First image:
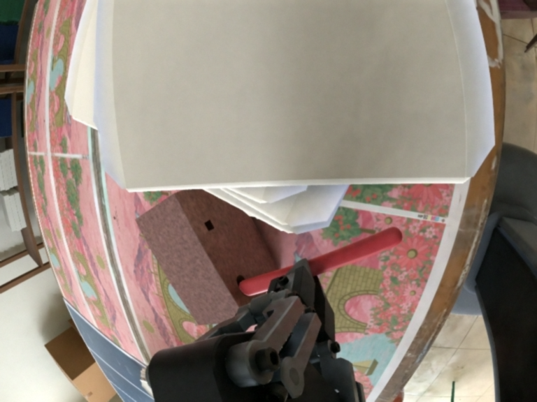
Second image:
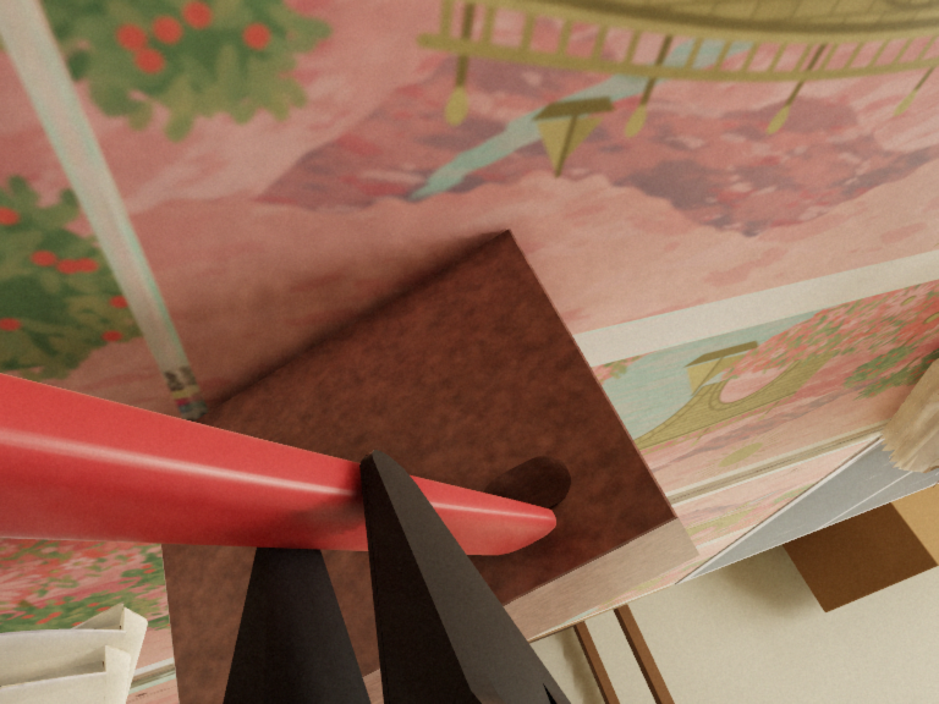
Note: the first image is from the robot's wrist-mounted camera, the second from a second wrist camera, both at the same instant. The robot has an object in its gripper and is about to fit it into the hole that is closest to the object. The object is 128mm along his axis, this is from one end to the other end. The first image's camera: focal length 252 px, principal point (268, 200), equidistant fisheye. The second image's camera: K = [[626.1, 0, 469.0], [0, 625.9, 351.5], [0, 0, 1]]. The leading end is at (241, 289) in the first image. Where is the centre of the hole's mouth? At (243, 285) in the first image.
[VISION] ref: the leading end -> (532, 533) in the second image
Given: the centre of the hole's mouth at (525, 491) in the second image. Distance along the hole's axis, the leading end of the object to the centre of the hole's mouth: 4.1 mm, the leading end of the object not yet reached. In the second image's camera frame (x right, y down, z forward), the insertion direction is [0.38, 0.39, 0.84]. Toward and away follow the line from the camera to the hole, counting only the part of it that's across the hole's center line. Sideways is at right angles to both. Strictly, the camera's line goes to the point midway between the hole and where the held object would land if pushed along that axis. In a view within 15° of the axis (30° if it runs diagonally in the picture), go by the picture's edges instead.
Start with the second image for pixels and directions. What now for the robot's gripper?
Swing the object's back end 6 degrees up in the image, pivoting on its leading end. Move the object 7 mm up in the image and 7 mm away from the camera. Then push it straight in.
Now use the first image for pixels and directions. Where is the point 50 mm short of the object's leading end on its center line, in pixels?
(291, 274)
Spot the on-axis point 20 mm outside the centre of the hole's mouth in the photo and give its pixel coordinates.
(262, 281)
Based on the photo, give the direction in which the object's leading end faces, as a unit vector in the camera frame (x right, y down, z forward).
[-0.75, 0.42, 0.51]
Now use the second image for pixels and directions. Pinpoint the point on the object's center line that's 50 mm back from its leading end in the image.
(398, 515)
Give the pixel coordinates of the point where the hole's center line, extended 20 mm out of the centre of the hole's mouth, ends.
(491, 469)
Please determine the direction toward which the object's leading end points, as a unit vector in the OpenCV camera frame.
[0.42, 0.30, 0.86]
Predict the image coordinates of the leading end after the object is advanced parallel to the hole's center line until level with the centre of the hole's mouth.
(538, 536)
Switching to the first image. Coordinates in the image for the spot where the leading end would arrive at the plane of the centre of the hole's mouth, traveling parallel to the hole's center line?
(237, 290)
